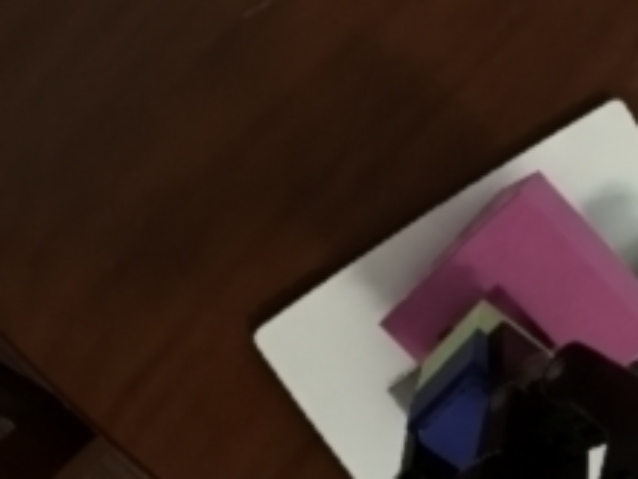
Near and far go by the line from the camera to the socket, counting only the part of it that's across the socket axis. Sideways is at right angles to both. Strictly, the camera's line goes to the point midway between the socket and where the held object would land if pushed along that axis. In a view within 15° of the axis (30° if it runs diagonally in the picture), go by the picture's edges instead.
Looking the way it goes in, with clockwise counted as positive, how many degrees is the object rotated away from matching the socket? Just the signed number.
-4
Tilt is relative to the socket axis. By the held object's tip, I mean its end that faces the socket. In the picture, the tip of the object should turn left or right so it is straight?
right
